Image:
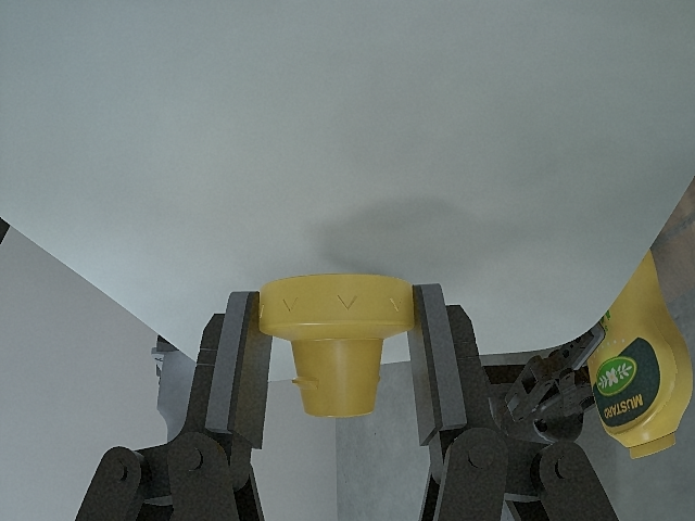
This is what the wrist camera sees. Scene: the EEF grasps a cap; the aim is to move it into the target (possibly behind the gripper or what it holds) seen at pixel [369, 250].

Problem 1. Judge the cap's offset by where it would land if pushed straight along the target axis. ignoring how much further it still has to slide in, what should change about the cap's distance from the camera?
make it closer
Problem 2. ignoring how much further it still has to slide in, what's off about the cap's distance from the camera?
it's too far
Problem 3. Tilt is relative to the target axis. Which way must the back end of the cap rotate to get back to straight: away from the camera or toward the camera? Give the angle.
Toward the camera, 18°
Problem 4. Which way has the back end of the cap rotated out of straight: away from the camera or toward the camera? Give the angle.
Away from the camera, 18°
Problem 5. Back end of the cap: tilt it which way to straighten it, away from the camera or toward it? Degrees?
Toward the camera, 18°
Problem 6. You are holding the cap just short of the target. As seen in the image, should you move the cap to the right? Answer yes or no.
Yes
